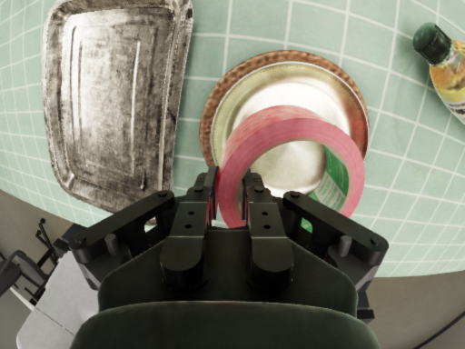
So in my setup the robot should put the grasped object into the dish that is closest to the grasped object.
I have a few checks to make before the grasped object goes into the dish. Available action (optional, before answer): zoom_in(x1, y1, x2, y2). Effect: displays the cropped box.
zoom_in(170, 20, 460, 310)
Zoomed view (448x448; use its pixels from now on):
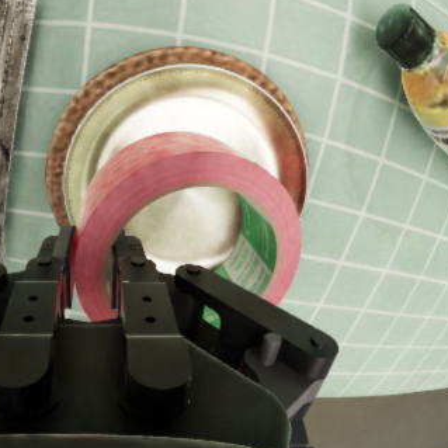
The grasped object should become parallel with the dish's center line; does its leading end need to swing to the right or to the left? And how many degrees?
Right, 9 degrees
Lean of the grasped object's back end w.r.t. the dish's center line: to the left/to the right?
Right
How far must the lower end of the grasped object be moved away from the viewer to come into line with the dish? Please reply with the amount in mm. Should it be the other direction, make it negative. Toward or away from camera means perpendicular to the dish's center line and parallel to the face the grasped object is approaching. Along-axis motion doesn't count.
-11.5
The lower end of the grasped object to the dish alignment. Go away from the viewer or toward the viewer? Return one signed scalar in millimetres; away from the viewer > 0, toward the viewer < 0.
-11.5
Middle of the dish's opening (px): [190, 196]
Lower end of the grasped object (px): [175, 228]
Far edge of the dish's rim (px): [206, 294]
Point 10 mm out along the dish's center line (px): [192, 203]
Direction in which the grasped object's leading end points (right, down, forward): [0.00, -0.46, 0.89]
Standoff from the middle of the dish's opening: 10.6 mm
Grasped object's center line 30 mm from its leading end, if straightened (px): [179, 258]
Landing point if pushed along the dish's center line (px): [174, 219]
